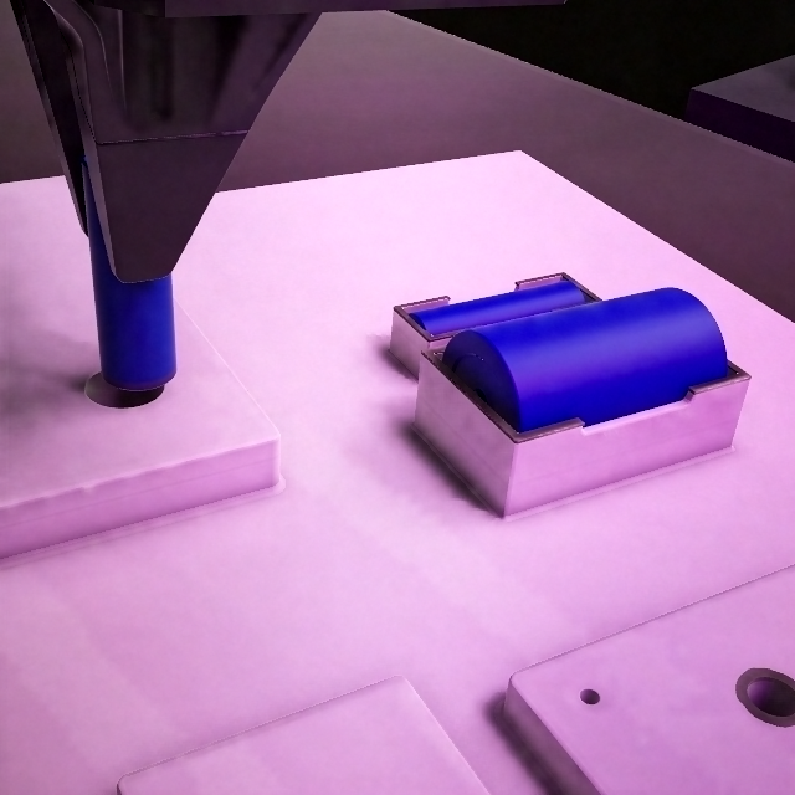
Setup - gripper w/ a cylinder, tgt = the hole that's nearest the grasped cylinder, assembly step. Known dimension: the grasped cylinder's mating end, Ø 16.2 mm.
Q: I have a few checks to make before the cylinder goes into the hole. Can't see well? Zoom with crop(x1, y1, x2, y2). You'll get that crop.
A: crop(40, 280, 220, 460)
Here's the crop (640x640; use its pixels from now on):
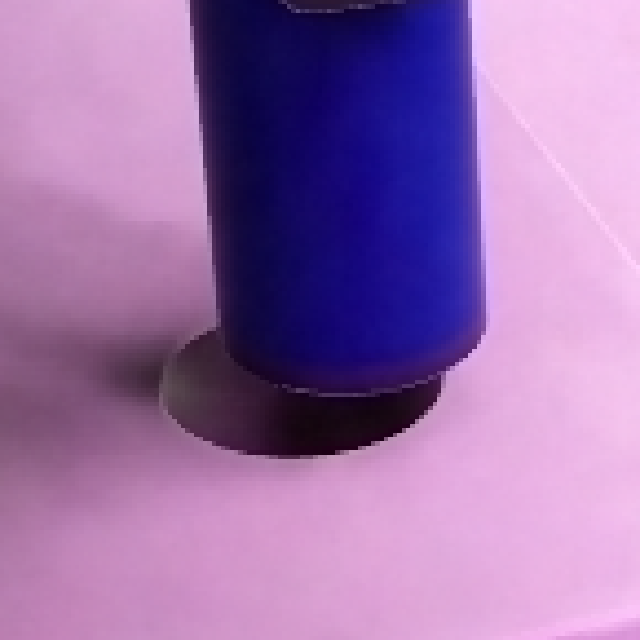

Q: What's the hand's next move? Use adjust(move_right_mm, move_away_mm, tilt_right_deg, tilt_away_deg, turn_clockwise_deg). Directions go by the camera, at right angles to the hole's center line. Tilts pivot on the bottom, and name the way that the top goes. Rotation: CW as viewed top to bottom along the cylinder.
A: adjust(-3.3, 0.9, 0, 0, 0)

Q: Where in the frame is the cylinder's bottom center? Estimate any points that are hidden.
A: (354, 328)

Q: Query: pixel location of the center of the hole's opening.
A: (302, 378)

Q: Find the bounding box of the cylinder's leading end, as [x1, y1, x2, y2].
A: [219, 260, 488, 400]

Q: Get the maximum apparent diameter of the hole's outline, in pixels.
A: 280 px

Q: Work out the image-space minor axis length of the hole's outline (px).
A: 147 px

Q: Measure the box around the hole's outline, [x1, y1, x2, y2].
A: [162, 307, 441, 453]

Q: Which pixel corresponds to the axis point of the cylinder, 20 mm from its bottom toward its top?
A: (336, 39)

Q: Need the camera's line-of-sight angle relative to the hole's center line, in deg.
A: 57.3°

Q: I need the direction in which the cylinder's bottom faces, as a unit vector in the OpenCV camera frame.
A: [-0.07, 0.83, 0.55]

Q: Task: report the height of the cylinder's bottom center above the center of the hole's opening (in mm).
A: 4.0 mm

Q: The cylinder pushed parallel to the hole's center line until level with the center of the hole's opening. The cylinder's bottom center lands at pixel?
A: (357, 384)

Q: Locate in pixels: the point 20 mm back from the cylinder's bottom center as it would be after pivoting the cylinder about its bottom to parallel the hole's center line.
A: (338, 39)
